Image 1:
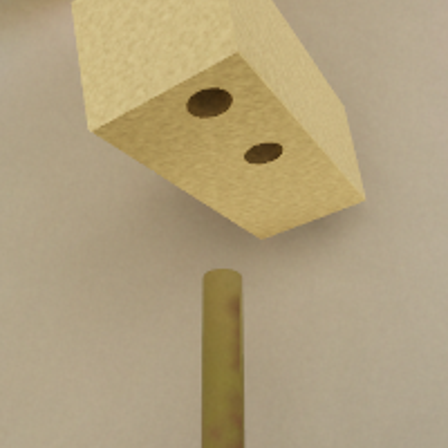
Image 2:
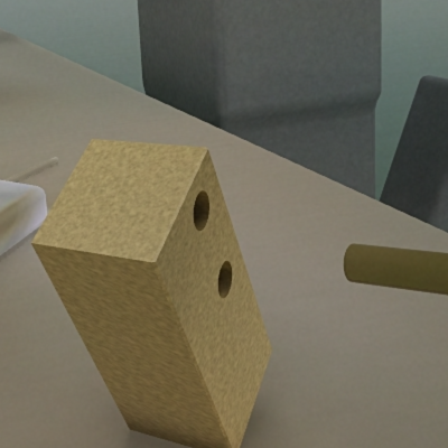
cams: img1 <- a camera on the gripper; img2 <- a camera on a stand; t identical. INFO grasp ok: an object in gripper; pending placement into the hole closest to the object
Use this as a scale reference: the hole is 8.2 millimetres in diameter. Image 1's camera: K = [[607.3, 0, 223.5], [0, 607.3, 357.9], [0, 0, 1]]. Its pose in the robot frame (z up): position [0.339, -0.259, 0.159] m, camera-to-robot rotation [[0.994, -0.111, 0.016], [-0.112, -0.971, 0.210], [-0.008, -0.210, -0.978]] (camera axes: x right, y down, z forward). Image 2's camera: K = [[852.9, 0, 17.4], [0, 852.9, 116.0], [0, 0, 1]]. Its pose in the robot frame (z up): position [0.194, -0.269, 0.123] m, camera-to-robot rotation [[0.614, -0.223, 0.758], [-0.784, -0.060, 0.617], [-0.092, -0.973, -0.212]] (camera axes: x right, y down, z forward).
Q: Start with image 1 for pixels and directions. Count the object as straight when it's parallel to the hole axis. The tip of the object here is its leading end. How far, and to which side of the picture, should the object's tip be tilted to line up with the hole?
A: 9.0° to the left
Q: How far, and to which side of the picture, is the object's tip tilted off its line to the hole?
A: 9.0° to the right
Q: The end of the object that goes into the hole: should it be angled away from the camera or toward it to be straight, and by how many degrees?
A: Toward the camera, 5.9°
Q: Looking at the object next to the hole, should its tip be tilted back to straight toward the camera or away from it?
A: Its tip should be tilted back toward the camera.
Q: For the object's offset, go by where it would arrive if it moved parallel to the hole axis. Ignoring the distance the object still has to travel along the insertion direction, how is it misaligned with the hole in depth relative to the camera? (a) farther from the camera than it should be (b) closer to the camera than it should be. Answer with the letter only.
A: a
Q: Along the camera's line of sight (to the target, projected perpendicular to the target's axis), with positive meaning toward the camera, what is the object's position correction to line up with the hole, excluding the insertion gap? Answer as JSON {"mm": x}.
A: {"mm": 5.3}
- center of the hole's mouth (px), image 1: [209, 103]
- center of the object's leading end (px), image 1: [222, 276]
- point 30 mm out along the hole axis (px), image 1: [239, 264]
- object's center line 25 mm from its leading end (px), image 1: [222, 419]
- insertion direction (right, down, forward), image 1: [-0.17, -0.96, 0.21]
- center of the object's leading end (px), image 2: [351, 262]
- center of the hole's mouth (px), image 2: [201, 210]
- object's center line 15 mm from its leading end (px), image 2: [438, 272]
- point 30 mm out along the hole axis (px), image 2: [356, 229]
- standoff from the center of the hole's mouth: 29.7 mm
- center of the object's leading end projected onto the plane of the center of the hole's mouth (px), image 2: [197, 241]
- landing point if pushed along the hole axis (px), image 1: [195, 124]
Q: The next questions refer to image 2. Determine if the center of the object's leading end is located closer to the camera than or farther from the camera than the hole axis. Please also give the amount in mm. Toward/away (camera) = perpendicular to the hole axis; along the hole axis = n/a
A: closer, 0.5 mm
